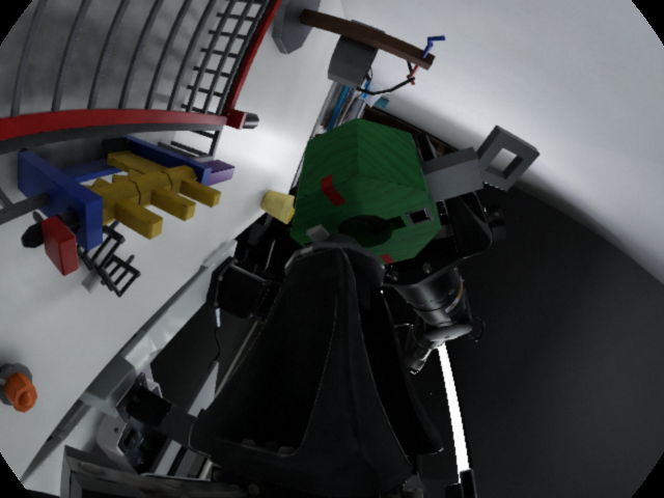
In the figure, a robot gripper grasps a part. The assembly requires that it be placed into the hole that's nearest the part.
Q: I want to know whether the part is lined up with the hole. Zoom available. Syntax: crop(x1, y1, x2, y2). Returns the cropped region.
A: crop(280, 140, 490, 350)
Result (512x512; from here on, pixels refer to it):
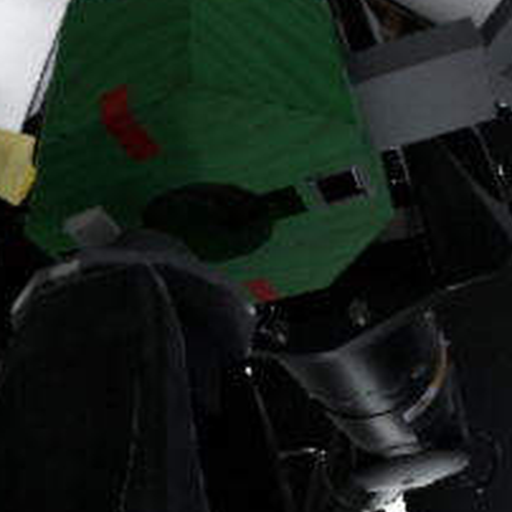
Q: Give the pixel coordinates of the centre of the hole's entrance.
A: (208, 225)
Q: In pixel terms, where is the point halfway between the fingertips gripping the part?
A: (143, 341)
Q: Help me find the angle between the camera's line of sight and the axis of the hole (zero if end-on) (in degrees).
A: 55
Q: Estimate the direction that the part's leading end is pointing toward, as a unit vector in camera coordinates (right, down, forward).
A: [0.04, -0.77, 0.63]
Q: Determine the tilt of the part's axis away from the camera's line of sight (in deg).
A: 51
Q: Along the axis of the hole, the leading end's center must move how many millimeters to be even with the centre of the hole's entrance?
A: 8 mm
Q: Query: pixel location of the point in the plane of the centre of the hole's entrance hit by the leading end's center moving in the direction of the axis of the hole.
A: (138, 229)
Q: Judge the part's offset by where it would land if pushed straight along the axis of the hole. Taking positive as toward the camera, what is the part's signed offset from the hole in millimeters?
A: -1 mm
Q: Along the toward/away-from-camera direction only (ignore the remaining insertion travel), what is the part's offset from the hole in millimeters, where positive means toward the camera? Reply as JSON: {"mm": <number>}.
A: {"mm": -1}
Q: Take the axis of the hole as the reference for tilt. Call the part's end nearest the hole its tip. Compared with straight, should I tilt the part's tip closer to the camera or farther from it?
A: Closer to the camera.
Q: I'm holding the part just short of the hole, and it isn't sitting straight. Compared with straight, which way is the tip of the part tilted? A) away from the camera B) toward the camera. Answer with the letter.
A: A
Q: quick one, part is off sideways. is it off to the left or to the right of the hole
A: to the left
